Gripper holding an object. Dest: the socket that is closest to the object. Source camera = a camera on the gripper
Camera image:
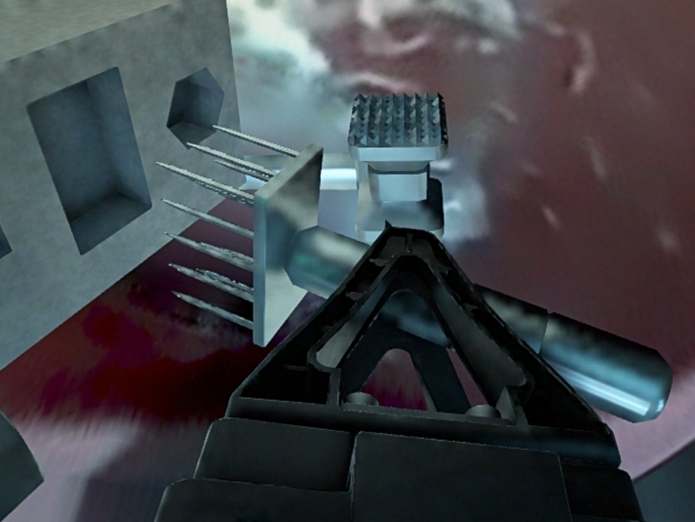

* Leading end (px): x=191, y=211
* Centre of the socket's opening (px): x=98, y=164
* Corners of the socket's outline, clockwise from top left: x=24, y=104, x=118, y=65, x=152, y=207, x=80, y=256
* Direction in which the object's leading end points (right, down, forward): [-0.92, -0.33, 0.21]
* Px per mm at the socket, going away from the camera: 2.6
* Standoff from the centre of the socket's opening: 35 mm
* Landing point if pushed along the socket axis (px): x=105, y=175
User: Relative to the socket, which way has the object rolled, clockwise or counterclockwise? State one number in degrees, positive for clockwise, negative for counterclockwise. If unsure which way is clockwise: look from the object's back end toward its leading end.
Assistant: 3.0
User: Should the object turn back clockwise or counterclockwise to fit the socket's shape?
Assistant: counterclockwise
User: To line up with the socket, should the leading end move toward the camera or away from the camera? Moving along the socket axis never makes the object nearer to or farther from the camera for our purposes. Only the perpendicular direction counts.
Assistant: Toward
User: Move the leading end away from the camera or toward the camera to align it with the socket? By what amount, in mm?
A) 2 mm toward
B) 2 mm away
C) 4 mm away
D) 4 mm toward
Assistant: D
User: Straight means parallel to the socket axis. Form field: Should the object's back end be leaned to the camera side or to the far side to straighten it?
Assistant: The back end should be leaned 6.3° to the camera side.
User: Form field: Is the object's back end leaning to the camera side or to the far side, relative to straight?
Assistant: The back end leans 6.3° to the far side.
